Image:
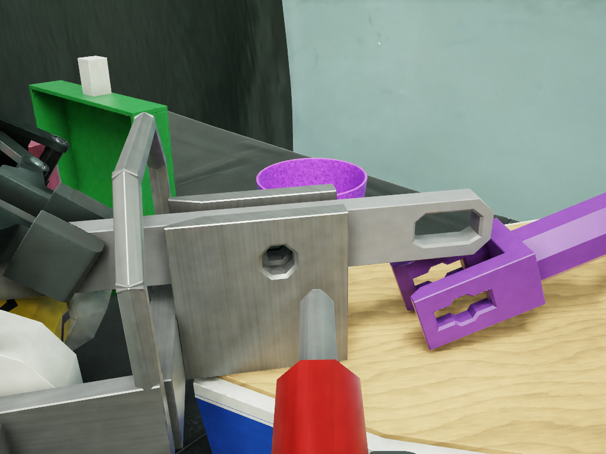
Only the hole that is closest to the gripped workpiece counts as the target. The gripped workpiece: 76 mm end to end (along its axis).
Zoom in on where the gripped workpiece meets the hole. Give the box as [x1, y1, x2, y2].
[200, 200, 380, 380]
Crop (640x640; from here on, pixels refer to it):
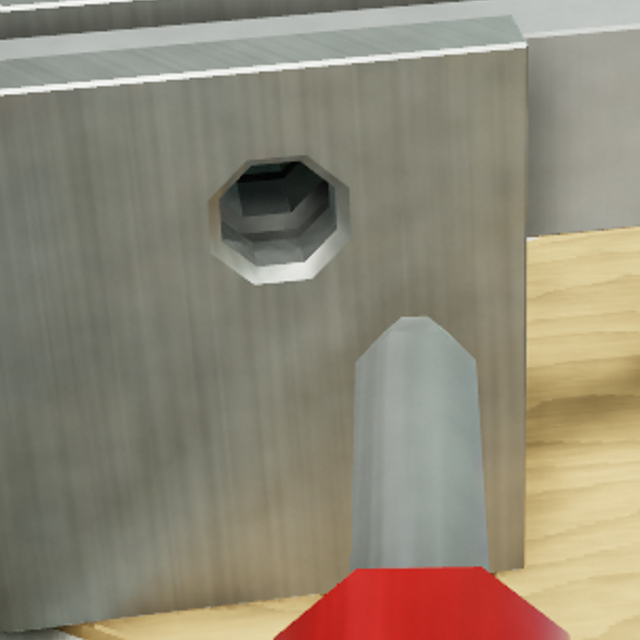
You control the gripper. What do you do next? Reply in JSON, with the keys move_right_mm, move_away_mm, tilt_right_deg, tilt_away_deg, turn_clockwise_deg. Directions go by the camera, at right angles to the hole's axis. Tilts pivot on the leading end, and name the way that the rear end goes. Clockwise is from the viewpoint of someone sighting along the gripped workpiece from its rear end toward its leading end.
{"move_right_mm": -7.2, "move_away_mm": 0.9, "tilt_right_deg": 9, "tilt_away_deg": 1, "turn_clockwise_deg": 0}
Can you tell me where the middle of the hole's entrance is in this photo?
(280, 219)
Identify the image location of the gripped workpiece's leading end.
(415, 340)
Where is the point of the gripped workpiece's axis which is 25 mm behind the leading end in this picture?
(419, 578)
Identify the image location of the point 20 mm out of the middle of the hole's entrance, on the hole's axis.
(312, 357)
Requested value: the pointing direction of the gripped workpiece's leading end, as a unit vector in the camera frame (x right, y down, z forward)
[0.01, -0.45, 0.89]
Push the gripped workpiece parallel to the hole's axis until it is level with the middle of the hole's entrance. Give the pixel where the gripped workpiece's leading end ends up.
(366, 186)
